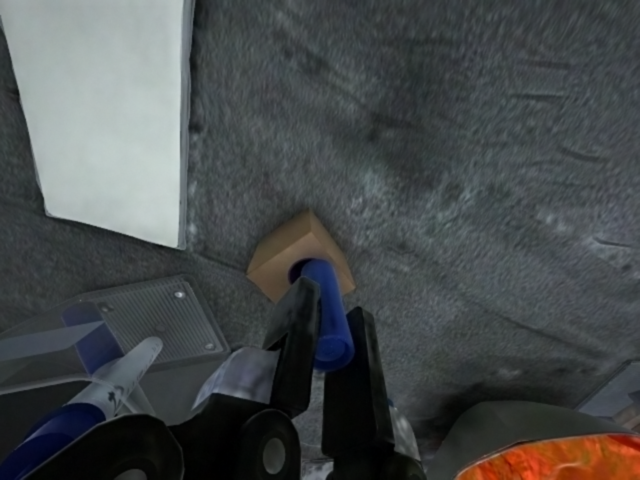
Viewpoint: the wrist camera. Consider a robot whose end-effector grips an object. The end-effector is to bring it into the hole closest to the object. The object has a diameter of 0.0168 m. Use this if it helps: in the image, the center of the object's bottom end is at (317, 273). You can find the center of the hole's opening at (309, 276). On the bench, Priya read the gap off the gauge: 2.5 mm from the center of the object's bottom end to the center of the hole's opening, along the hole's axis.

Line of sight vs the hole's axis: 34°
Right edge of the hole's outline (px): (328, 274)
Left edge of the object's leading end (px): (300, 275)
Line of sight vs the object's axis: 33°
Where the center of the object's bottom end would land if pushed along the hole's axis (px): (317, 271)

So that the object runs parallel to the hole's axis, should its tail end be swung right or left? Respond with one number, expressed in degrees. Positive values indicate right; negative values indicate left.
-1

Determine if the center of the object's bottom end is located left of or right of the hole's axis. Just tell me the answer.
Right
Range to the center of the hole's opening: 11.2 cm
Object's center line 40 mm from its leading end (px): (327, 341)
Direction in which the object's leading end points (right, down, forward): [-0.09, -0.41, 0.91]

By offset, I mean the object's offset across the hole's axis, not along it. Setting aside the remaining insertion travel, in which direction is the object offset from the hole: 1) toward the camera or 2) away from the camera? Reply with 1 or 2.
1
